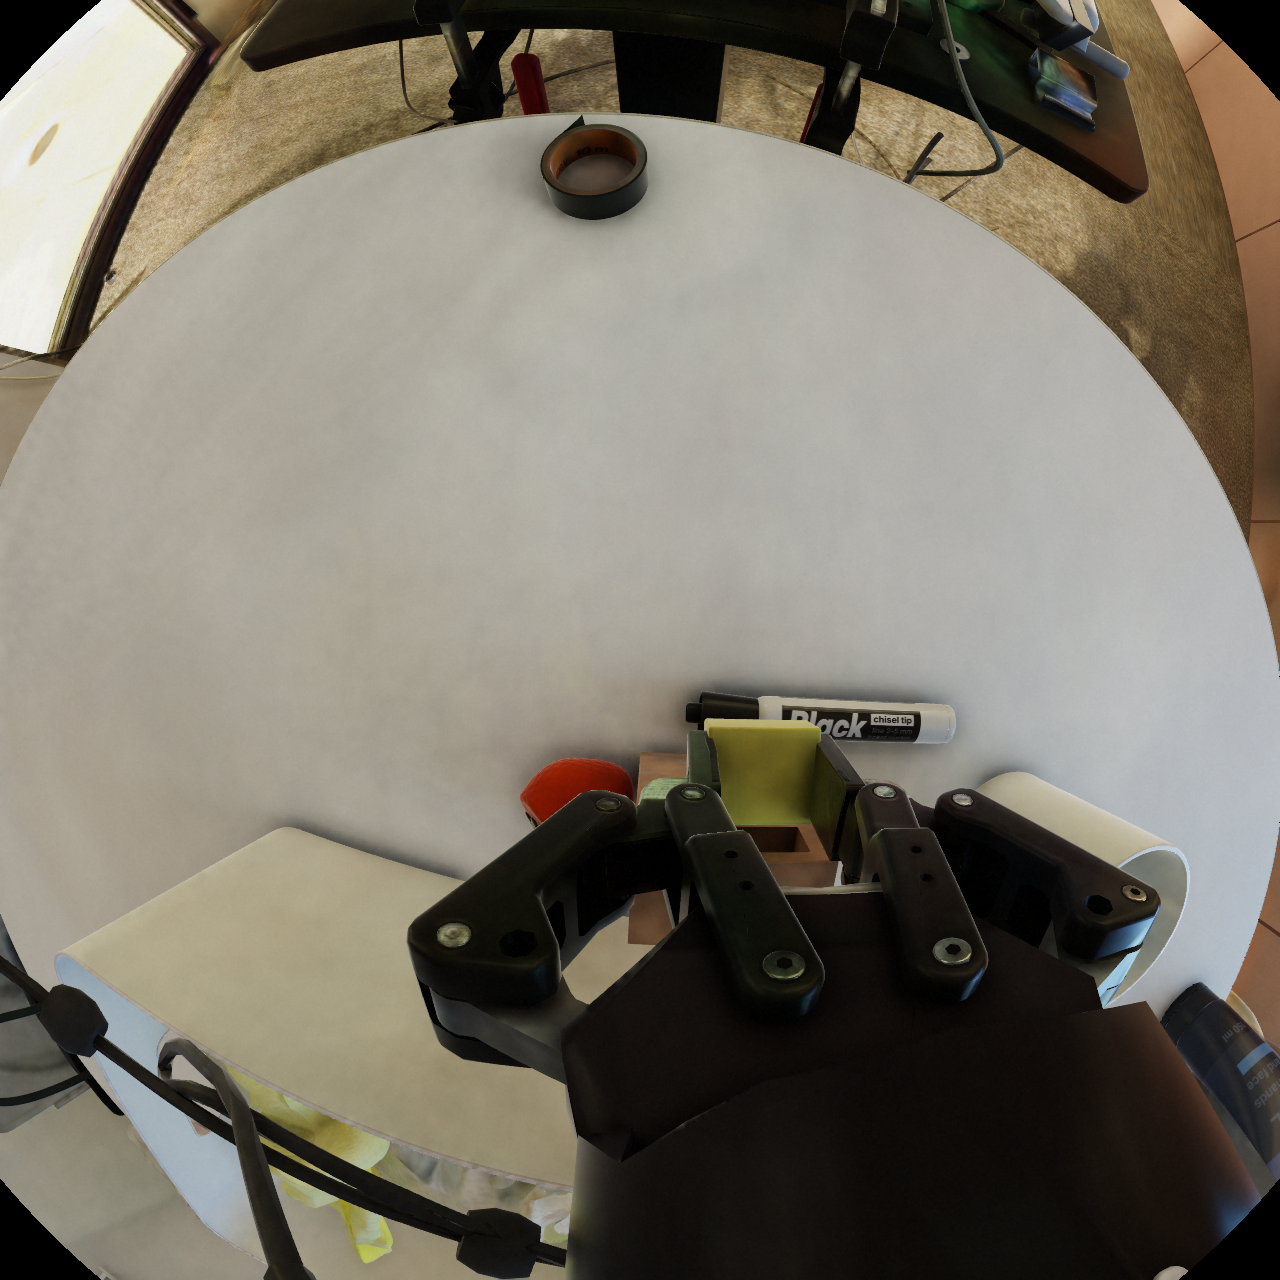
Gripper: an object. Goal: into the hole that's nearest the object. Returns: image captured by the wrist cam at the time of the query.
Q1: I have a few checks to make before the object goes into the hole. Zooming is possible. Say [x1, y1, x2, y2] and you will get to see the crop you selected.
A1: [610, 700, 820, 910]
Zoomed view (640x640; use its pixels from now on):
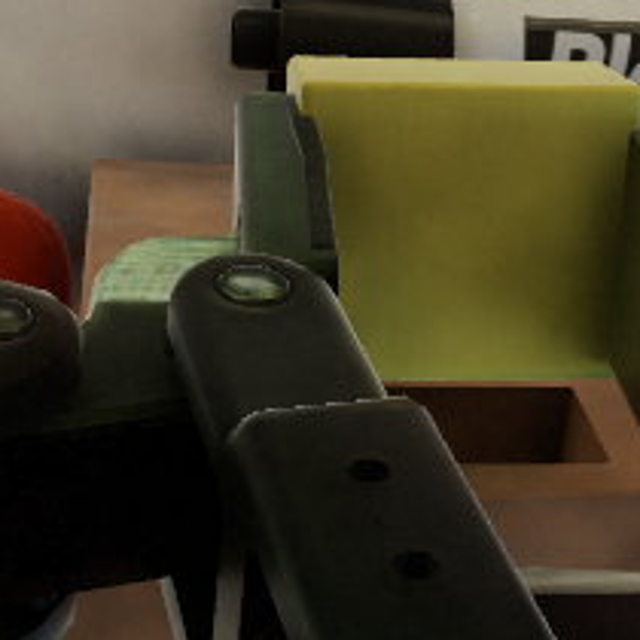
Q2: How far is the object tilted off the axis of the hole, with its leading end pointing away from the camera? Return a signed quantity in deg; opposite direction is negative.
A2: -7
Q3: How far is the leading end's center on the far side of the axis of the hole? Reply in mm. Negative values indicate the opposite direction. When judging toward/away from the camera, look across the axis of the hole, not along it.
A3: -5.7
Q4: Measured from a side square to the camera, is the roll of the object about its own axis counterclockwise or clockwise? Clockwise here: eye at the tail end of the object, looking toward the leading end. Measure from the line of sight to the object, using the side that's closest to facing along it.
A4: Counterclockwise
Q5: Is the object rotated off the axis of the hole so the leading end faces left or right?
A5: Right
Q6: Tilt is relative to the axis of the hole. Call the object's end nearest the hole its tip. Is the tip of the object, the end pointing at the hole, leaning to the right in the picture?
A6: Yes
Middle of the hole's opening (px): (433, 423)
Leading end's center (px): (442, 356)
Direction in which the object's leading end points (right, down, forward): [-0.03, 1.00, 0.02]
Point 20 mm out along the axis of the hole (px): (455, 245)
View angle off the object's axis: 72°
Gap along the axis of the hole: 10.4 mm
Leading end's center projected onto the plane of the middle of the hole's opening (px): (430, 448)
